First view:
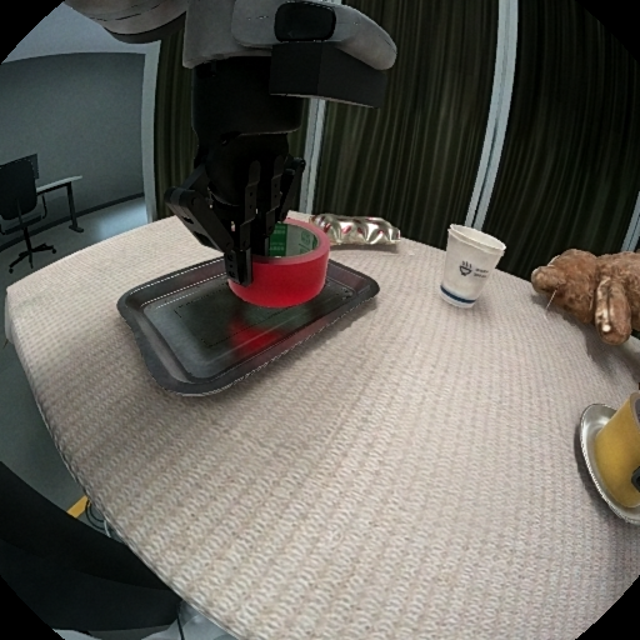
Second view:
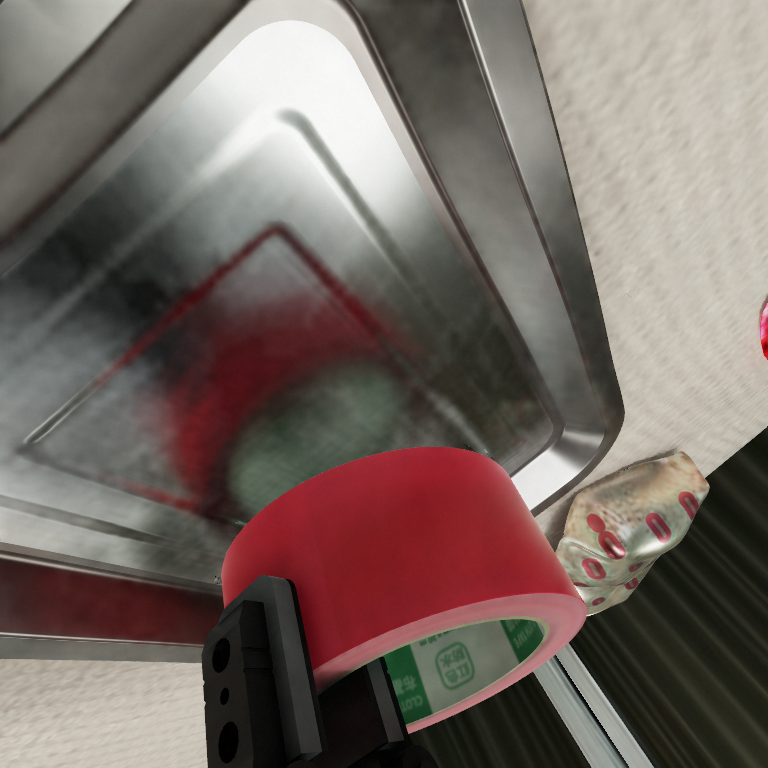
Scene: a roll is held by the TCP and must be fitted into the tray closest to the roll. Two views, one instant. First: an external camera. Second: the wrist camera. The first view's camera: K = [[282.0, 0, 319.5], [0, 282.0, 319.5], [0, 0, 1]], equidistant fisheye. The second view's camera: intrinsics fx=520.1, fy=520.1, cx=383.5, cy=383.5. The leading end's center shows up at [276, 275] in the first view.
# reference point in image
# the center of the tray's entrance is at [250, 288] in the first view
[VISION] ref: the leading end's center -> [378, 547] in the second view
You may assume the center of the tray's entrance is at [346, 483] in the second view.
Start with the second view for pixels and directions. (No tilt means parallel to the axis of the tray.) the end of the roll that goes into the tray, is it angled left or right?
right

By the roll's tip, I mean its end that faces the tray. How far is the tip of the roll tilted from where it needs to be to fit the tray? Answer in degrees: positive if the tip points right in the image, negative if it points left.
+8.4°

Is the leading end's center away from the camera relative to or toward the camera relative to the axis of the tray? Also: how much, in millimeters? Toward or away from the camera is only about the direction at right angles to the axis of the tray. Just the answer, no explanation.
Away, 28.2 mm

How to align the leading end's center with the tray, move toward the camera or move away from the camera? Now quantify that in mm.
Toward, 28.2 mm

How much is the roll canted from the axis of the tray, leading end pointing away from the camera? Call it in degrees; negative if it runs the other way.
+3.6
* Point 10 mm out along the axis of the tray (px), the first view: [250, 280]
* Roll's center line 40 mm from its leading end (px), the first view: [277, 241]
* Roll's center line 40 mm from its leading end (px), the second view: [419, 671]
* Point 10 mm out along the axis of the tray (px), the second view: [359, 509]
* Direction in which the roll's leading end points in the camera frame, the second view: [-0.30, -0.66, 0.69]
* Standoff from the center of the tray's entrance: 10.7 mm
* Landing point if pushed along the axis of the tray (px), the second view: [364, 522]
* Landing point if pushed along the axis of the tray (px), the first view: [276, 284]
